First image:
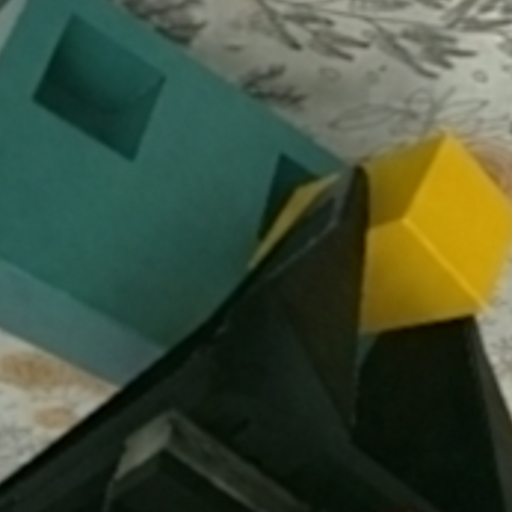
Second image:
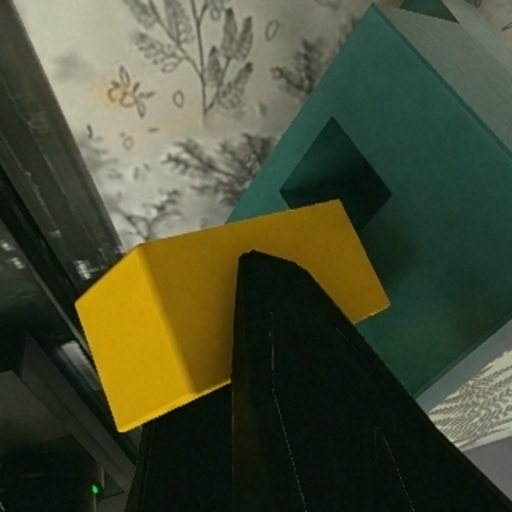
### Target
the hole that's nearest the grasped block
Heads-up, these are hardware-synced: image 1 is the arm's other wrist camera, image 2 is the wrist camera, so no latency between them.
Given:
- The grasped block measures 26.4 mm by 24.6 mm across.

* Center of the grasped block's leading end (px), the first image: [310, 264]
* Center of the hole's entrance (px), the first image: [309, 219]
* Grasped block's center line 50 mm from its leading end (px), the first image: [469, 219]
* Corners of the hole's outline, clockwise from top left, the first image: [280, 150], [357, 202], [338, 287], [256, 238]
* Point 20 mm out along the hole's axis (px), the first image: [363, 197]
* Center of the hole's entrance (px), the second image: [330, 192]
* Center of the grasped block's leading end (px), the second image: [327, 273]
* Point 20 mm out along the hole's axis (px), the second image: [270, 197]
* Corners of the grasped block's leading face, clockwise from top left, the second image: [271, 246], [341, 197], [393, 304], [313, 343]
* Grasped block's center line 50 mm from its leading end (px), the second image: [126, 343]
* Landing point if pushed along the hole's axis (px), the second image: [361, 265]
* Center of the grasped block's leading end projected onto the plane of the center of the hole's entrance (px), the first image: [278, 275]
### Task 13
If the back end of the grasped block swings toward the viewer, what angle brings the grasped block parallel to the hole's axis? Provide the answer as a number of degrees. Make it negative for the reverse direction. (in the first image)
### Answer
-4
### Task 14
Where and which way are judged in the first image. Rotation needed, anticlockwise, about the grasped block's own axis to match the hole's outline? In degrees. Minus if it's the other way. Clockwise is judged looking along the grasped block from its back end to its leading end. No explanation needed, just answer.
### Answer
15
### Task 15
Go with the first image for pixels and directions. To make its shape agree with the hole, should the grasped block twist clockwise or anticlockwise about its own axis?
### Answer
Anticlockwise
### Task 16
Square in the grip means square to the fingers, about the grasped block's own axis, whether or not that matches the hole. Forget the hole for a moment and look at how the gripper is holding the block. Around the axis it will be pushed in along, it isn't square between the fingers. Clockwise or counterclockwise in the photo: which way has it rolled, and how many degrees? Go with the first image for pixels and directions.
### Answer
clockwise, 3 degrees
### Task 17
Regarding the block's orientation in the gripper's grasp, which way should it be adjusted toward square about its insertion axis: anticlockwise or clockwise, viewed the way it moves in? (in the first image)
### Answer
Anticlockwise
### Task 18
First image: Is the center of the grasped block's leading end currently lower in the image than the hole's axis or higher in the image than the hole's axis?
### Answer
Lower
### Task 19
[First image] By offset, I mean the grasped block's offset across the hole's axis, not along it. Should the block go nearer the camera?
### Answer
No
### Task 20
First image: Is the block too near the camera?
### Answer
Yes
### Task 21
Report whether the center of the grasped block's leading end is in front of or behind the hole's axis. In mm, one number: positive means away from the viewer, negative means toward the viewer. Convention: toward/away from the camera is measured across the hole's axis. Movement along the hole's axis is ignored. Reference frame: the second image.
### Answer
-6.1
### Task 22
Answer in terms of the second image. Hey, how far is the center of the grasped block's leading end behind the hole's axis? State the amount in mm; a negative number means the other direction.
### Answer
-6.1
